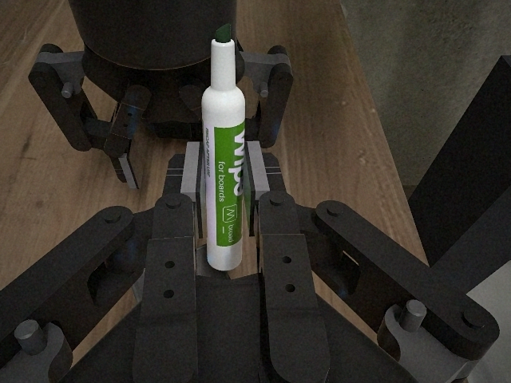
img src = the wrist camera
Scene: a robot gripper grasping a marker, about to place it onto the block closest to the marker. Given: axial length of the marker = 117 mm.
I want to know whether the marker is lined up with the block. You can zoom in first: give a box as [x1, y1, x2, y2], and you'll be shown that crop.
[130, 93, 420, 383]
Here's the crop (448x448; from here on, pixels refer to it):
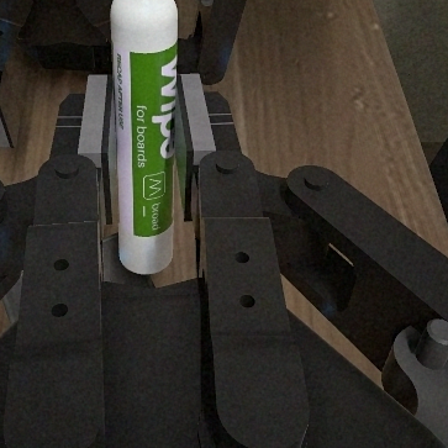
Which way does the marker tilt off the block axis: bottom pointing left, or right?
Left
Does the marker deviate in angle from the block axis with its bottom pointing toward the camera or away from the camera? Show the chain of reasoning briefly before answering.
Bottom at (146, 254)
50 mm back along its center line: (145, 137)
If it were straight, that would be at (143, 169)
The difference has a component of 34.1 px away from the camera
At about 2.88 px/mm, that's 34.1 / 2.88 = 11.8 mm
Its rear end leans asin(11.8 / 50) = 14° that way, so its bottom points toward the camera
Final answer: Toward
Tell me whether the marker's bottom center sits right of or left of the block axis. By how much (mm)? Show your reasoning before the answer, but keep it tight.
Bottom at (146, 254), block at (88, 312)
Gap along the axis ≈ 28.9 mm
Pushed straight on, it lands at (147, 289)
Its miss has a component of 61.7 px right
Scale that way ≈ 2.71 px/mm
Offset = 61.7 / 2.71 = 22.8 mm
Final answer: 22.8 mm right
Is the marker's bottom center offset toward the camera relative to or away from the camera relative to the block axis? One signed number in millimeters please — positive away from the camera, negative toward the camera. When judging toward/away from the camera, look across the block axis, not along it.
5.4
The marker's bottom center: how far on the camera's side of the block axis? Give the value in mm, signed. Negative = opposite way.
-5.4
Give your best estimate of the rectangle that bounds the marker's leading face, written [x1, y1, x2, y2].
[119, 234, 172, 275]
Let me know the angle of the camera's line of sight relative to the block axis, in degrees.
22
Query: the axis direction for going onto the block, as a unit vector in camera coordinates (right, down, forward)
[-0.05, 0.60, 0.80]
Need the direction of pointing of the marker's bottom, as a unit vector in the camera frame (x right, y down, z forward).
[-0.04, 0.78, 0.63]
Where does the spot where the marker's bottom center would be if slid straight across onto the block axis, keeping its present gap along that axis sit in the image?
(79, 279)
